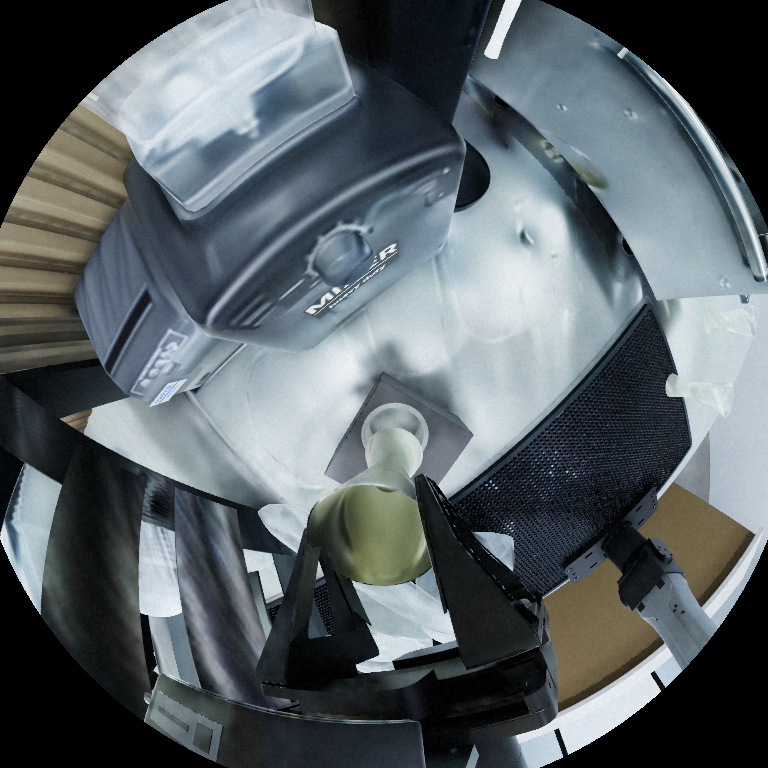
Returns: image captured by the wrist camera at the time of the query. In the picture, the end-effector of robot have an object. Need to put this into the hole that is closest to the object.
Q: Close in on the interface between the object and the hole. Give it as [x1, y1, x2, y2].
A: [310, 370, 520, 580]
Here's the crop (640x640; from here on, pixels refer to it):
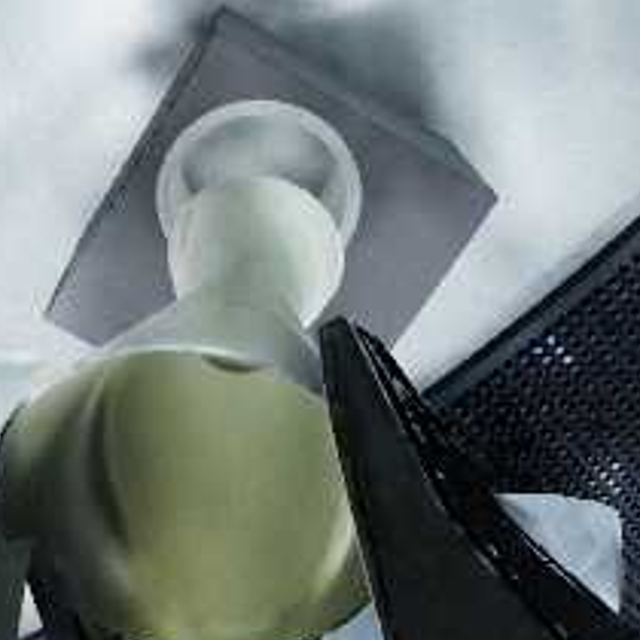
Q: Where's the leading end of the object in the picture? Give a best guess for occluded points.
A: [255, 258]
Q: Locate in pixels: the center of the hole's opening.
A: [259, 199]
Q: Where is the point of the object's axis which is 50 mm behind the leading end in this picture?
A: [230, 359]
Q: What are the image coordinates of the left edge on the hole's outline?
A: [171, 203]
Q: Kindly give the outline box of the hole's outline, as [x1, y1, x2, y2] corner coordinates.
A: [171, 114, 346, 279]
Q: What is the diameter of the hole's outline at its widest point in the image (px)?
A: 175 px
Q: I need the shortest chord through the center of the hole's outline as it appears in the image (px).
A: 164 px
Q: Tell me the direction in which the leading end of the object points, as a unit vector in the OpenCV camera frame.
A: [0.13, -0.17, 0.98]
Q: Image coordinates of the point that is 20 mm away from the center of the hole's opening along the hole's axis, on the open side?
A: [260, 226]
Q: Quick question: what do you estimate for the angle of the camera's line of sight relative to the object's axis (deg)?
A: 25°
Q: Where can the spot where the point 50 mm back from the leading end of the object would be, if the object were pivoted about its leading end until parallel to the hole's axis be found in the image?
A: [258, 358]
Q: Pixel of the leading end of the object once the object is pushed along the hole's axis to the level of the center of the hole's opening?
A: [253, 225]
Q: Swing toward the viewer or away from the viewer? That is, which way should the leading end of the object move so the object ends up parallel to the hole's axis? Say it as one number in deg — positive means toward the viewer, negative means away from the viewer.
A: 0
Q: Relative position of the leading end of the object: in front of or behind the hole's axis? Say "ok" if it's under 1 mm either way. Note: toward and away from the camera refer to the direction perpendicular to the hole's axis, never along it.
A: Behind
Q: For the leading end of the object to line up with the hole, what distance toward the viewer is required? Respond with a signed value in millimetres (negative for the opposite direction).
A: 7.3
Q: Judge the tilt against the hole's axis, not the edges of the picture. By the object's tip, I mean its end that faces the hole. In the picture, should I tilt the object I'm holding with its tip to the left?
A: Yes
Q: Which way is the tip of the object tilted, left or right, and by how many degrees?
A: Right, 6 degrees
